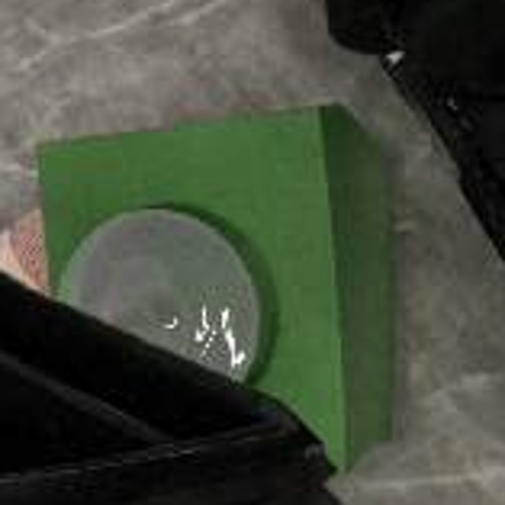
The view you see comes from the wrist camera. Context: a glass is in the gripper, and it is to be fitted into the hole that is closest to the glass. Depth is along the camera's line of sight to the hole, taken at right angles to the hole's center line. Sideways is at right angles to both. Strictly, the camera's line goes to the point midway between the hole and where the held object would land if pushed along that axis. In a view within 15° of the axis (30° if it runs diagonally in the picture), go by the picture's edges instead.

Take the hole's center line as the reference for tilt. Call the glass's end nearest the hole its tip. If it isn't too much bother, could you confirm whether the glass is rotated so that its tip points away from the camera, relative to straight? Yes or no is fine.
Yes
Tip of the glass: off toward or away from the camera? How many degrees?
Away, 5°
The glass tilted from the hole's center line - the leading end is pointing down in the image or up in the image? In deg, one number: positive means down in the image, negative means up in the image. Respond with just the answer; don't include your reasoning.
4
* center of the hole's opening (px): x=174, y=312
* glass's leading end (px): x=156, y=318
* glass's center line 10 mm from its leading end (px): x=142, y=322
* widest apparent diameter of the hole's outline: 217 px
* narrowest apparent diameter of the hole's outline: 194 px
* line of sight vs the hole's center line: 29°
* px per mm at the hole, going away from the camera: 2.7
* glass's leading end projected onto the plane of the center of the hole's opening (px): x=172, y=310
